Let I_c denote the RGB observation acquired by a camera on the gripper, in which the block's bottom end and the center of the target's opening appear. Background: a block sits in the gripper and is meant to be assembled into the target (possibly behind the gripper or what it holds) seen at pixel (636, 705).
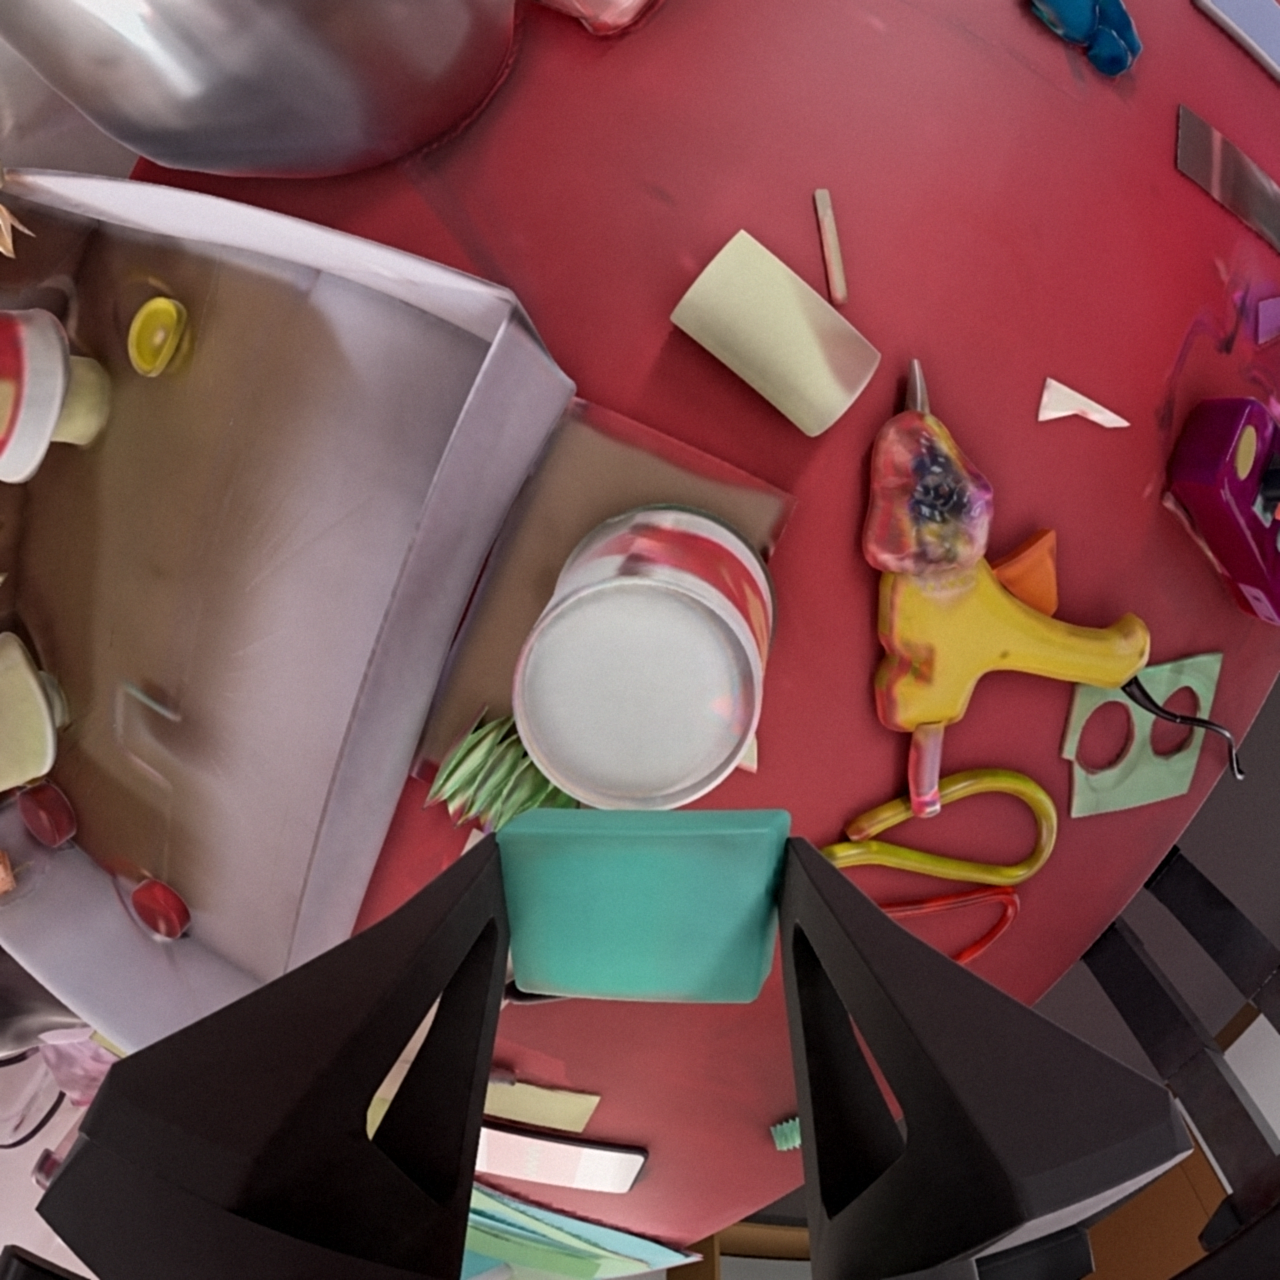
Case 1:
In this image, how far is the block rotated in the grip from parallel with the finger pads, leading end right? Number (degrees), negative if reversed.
0
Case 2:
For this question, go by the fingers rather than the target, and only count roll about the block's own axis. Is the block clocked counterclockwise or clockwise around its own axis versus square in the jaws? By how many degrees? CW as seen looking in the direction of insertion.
1 deg counterclockwise
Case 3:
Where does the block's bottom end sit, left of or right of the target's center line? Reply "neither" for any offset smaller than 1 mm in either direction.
Right
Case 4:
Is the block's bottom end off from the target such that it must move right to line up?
No
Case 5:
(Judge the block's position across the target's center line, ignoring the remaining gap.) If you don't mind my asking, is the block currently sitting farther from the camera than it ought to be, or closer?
farther
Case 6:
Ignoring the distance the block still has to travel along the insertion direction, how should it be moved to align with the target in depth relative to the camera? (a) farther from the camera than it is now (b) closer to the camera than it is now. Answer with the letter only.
b
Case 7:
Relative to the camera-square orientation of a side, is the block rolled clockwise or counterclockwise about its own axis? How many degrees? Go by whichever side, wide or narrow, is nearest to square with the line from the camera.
1 deg counterclockwise
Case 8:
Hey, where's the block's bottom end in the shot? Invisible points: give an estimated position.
(655, 901)
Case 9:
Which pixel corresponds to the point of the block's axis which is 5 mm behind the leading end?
(654, 918)
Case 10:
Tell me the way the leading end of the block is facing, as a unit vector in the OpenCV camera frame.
[0.03, -0.25, 0.97]
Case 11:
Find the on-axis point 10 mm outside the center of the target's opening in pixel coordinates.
(634, 724)
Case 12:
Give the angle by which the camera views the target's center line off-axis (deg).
23
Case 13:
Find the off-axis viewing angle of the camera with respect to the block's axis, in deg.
39
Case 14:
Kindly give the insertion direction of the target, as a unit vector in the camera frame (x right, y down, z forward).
[0.04, -0.28, 0.96]
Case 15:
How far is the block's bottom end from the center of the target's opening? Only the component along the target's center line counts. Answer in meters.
0.0310 m
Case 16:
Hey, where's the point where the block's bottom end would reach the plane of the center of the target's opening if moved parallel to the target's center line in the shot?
(657, 813)
